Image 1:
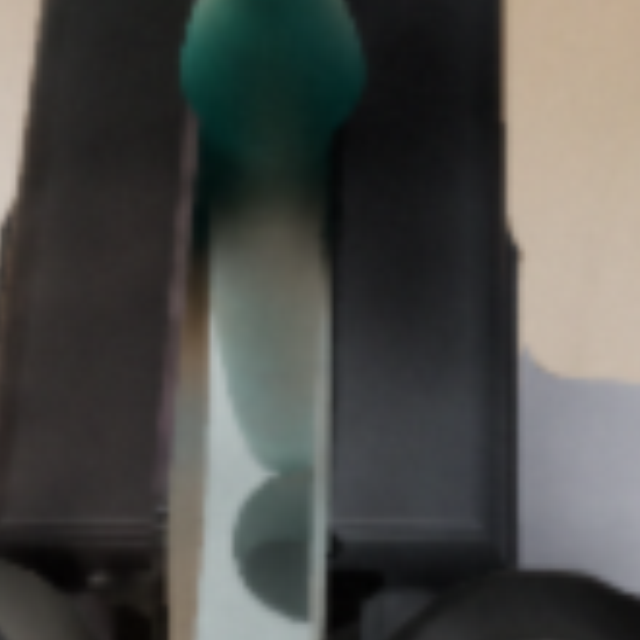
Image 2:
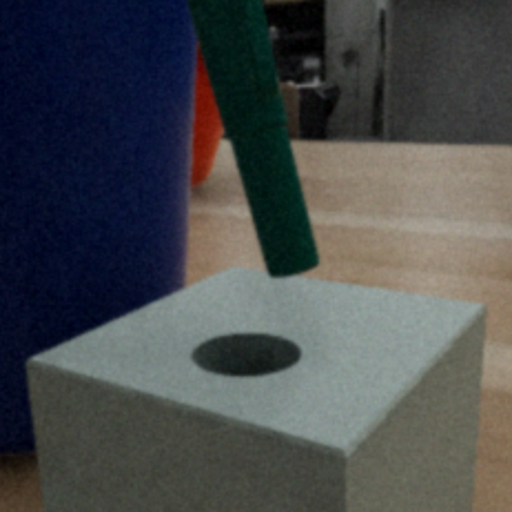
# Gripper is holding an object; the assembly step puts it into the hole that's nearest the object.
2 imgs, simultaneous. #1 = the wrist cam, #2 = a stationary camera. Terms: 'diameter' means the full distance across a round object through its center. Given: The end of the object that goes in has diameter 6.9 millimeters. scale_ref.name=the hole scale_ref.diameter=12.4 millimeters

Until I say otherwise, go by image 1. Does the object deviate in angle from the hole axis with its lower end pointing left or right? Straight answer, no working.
right

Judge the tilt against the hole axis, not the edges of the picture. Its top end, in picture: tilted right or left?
left

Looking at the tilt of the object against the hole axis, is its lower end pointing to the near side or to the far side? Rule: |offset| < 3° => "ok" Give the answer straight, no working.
far side

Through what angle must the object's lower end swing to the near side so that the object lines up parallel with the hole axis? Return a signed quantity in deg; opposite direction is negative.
16.1

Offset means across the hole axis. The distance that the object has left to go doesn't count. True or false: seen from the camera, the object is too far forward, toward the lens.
False

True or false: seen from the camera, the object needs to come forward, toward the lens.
True

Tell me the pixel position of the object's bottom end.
(285, 435)

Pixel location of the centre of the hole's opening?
(313, 544)

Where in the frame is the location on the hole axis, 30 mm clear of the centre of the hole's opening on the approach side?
(365, 394)

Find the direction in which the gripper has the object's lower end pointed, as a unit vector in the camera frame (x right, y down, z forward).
[-0.06, 0.28, 0.96]

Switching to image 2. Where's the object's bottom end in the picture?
(294, 272)

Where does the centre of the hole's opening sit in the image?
(246, 353)

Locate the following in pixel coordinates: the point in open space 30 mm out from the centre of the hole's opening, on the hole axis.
(237, 77)

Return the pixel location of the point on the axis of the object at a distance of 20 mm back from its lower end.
(248, 95)

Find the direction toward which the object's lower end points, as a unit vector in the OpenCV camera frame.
[0.26, 0.96, 0.12]

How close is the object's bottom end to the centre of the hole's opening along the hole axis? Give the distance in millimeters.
8.7 mm

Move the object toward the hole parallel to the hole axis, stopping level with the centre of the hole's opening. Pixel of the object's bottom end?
(295, 344)

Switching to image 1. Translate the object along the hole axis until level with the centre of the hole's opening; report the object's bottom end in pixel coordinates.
(273, 477)

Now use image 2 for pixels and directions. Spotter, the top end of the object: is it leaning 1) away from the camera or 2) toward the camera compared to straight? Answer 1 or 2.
1

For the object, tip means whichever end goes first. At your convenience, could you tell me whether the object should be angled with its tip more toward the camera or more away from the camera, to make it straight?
Away
